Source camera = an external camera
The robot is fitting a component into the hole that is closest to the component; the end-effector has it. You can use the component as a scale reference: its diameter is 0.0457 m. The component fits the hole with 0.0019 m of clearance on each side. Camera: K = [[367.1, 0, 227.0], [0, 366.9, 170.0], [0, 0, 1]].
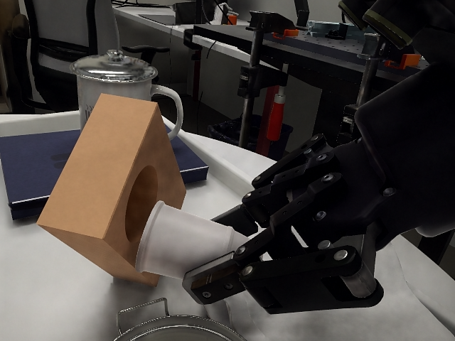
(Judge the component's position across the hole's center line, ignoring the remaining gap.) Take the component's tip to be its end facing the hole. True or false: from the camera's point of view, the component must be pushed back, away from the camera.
False
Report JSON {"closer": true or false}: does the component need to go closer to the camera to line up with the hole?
{"closer": true}
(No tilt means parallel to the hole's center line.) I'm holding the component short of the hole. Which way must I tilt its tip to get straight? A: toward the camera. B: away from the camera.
B
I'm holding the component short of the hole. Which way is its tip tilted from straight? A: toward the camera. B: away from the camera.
A
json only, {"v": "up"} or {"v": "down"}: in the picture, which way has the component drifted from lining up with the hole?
{"v": "down"}
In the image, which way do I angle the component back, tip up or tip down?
Tip down
